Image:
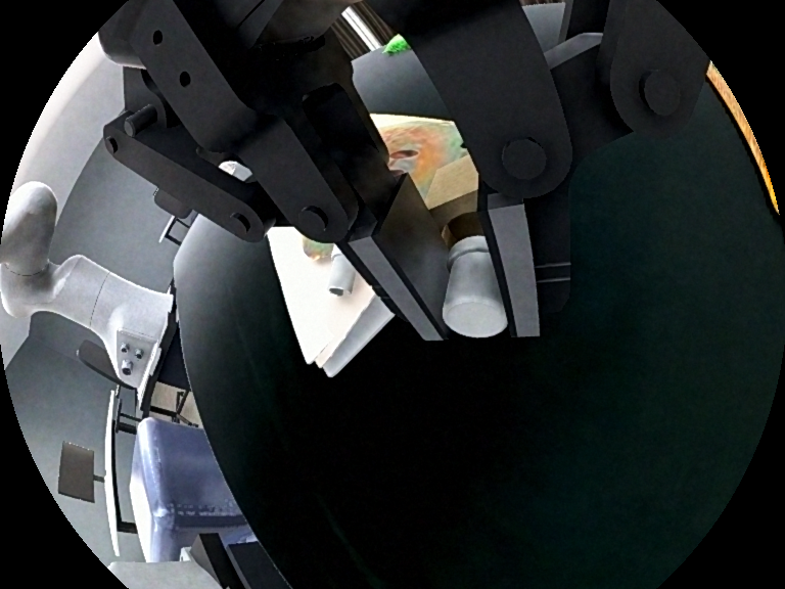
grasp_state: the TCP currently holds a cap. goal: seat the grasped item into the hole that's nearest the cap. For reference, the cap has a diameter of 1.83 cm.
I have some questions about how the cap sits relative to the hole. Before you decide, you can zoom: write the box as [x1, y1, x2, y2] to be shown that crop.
[370, 150, 580, 360]
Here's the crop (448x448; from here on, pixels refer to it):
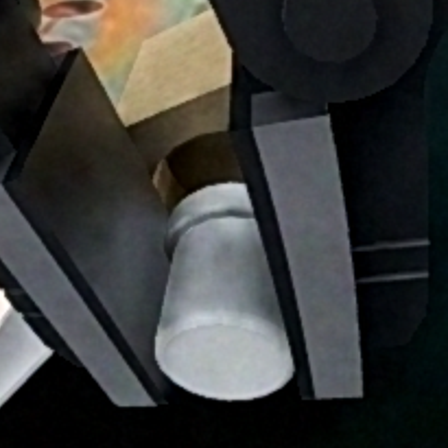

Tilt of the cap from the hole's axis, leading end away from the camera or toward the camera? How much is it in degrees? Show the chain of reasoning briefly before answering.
If it were straight, the cap would be seen about 45° from end-on
It's seen about 43° from end-on
Its back end leans 45 - 43 = 2° toward the camera, so its leading end points away from the camera
Answer: Away, 2 deg

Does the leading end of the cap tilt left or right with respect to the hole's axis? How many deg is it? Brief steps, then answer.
Leading end at (238, 239)
10 mm back along its center line: (232, 299)
If it were straight, that would be at (230, 301)
The difference has a component of 1.5 px right
At about 8.7 px/mm, that's 1.5 / 8.7 = 0.2 mm
Its back end leans asin(0.2 / 10) = 1° that way, so its leading end points left
Answer: Left, 1 deg

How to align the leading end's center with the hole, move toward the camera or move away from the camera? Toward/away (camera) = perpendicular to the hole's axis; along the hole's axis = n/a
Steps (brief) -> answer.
Leading end at (238, 239), hole at (236, 203)
Gap along the axis ≈ 3.6 mm
Pushed straight in, it lands at (240, 220)
Its miss has a component of 16.6 px away from the camera
Scale that way ≈ 5.83 px/mm
Offset = 16.6 / 5.83 = 2.8 mm
Answer: Toward

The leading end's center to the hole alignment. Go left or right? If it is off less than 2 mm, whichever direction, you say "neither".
neither

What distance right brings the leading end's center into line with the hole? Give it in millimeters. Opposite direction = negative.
-0.8
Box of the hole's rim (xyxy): [151, 130, 323, 263]
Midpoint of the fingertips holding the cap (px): (233, 301)
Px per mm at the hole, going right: 7.9
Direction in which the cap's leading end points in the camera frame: [0.28, -0.76, 0.59]
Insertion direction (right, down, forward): [0.29, -0.77, 0.56]
